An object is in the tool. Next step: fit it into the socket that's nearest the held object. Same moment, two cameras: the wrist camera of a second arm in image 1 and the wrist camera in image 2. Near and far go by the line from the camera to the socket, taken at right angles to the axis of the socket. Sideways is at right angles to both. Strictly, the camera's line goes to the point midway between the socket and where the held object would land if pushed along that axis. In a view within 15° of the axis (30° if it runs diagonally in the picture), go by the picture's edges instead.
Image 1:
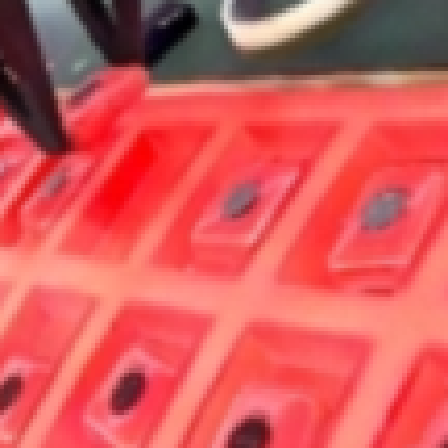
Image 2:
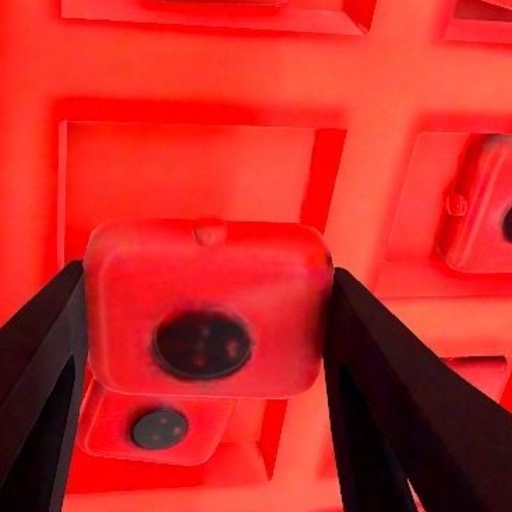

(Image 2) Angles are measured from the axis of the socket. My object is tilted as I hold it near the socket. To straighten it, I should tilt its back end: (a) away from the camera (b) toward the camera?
a
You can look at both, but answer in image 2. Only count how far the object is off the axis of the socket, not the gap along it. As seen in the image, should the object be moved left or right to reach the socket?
Right
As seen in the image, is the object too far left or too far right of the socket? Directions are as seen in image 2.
Too far left
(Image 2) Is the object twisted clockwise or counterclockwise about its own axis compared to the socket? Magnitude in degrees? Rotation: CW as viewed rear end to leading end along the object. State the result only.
counterclockwise, 5°
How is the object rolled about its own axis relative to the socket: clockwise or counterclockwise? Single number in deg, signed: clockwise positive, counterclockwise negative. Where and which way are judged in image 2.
-5
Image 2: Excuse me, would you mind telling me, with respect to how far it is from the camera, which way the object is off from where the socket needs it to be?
Too near the camera
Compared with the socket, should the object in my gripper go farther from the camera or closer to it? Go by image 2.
It should go farther from the camera.
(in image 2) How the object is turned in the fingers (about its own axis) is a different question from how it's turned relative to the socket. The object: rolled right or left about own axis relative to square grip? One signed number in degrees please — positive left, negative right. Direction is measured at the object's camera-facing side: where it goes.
0
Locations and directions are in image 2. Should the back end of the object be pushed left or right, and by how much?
Right, 9°
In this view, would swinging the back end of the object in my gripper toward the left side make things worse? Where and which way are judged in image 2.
Yes
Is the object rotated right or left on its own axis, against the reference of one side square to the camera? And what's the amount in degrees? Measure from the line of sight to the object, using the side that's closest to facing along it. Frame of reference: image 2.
right, 1°
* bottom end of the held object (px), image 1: (96,120)
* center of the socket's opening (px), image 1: (129,190)
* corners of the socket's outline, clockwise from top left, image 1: (143,129), (209,128), (116,262), (54,253)
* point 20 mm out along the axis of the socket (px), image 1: (99,147)
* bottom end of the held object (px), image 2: (206,294)
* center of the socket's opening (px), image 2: (197,218)
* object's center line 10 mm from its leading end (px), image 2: (206,338)
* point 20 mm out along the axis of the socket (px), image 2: (210,280)
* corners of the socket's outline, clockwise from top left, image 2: (58,118), (348,127), (309,298), (55,303)
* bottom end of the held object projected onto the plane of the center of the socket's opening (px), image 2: (187,199)
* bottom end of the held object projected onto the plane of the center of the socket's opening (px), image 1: (140,185)
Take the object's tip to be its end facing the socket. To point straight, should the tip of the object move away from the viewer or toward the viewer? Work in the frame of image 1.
away
